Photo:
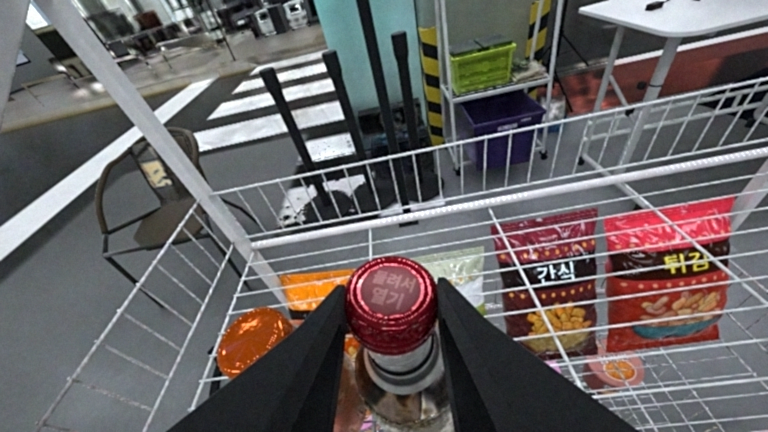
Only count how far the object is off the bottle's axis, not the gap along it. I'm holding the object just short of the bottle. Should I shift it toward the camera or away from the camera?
I should shift it away from the camera.
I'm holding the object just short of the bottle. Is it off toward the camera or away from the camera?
It's off toward the camera.
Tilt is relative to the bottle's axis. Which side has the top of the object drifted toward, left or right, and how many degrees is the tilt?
Right, 9°
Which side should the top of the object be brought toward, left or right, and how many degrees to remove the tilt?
Left, 9°
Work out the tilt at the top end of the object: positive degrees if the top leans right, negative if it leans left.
+9°
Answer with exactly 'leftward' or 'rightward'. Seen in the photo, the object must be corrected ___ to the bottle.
leftward
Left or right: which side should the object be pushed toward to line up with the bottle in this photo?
left
